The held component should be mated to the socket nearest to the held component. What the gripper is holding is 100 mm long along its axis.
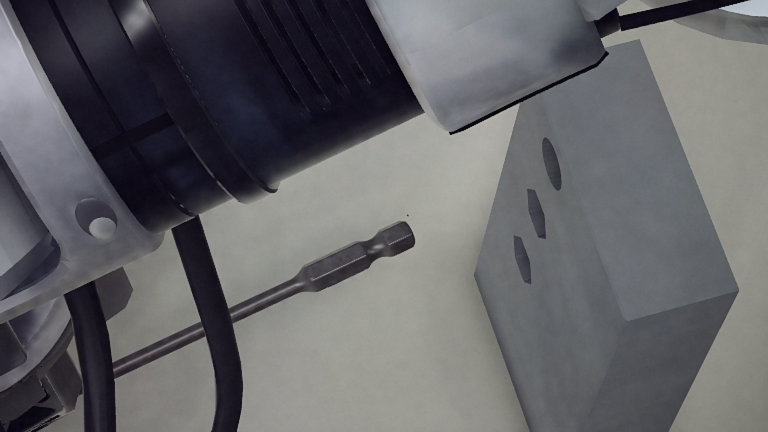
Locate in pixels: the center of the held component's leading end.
[410, 232]
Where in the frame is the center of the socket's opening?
[536, 213]
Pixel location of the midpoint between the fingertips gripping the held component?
[26, 414]
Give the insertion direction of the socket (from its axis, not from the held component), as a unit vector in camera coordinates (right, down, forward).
[0.95, -0.25, 0.19]
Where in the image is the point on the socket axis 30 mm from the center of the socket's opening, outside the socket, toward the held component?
[411, 247]
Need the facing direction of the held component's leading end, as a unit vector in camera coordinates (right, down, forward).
[0.89, -0.41, 0.21]
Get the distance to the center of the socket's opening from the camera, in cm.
62.7 cm
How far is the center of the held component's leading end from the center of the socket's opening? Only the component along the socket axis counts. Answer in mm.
30.2 mm
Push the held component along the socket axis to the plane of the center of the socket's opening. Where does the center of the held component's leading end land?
[536, 198]
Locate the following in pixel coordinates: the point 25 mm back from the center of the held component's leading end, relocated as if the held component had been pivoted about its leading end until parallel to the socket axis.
[303, 260]
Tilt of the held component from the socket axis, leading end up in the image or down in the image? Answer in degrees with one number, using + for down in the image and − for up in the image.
-10
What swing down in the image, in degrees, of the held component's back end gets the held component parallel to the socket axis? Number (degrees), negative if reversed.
-10
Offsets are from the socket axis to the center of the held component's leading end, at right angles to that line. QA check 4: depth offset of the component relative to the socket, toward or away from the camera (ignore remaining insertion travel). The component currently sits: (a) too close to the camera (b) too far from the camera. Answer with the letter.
a
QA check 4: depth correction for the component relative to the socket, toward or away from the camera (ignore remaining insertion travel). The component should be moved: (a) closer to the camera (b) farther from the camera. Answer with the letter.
b
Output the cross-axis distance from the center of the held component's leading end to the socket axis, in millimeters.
5.0
